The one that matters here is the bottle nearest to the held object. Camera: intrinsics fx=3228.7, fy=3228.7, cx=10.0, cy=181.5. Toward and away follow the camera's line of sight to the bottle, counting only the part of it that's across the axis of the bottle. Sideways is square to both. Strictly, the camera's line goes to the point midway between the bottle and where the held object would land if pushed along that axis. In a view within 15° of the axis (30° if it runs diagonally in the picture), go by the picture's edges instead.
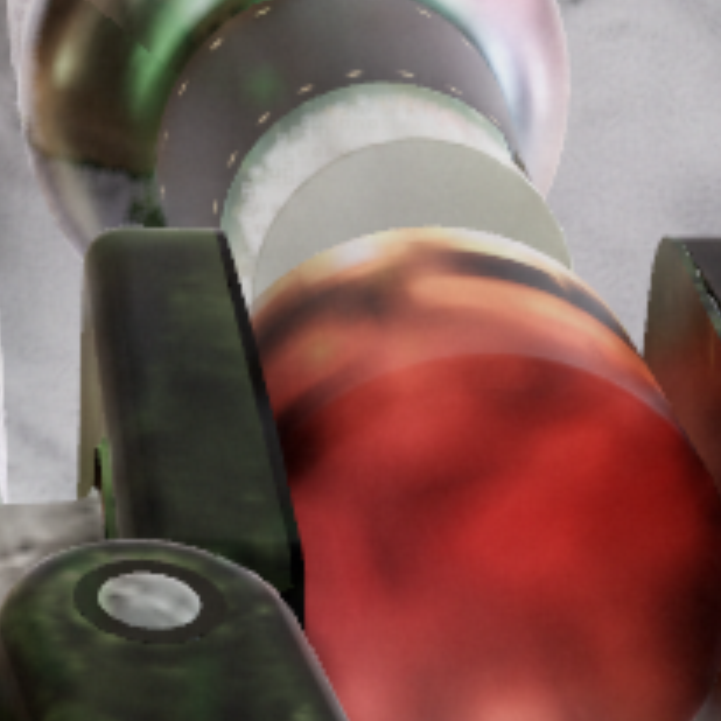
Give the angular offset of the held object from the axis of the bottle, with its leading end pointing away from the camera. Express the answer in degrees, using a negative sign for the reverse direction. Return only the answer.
-4
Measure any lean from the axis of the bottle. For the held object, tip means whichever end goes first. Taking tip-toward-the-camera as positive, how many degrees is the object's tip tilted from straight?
4 degrees
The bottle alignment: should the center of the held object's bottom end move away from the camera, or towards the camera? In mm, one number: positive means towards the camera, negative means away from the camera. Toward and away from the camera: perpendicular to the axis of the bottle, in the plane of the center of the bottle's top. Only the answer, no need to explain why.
-4
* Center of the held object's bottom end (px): [420, 450]
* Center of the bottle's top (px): [413, 297]
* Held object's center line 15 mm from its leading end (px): [470, 558]
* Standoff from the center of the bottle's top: 40 mm
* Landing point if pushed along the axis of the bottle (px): [336, 277]
